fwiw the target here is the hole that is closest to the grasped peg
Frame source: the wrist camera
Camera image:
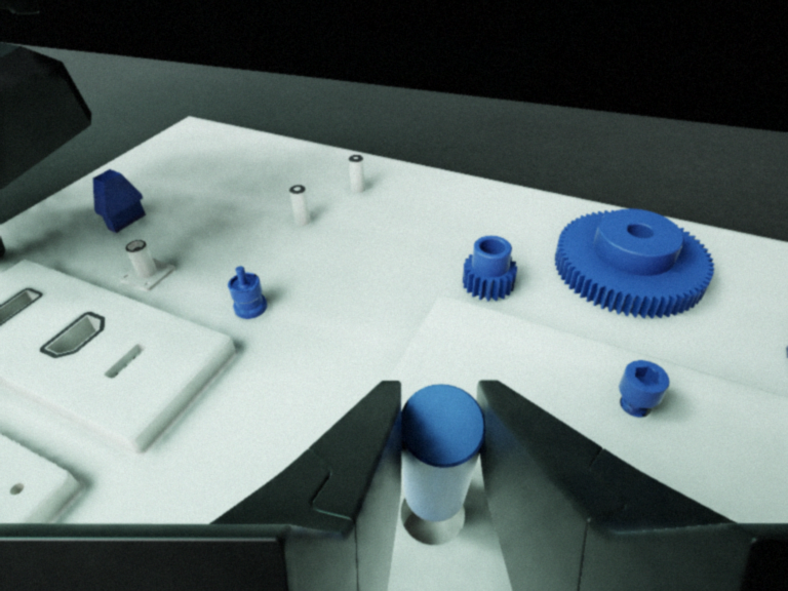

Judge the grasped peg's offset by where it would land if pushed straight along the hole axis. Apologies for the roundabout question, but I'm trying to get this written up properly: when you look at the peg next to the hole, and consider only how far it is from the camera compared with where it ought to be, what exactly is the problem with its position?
It's too far from the camera

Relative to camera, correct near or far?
Near

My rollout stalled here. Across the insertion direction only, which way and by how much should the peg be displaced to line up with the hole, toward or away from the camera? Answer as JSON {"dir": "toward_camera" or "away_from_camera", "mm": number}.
{"dir": "toward_camera", "mm": 2}

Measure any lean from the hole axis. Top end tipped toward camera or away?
toward

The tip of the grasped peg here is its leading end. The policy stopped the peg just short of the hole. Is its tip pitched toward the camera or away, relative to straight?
Its tip is pitched away from the camera.
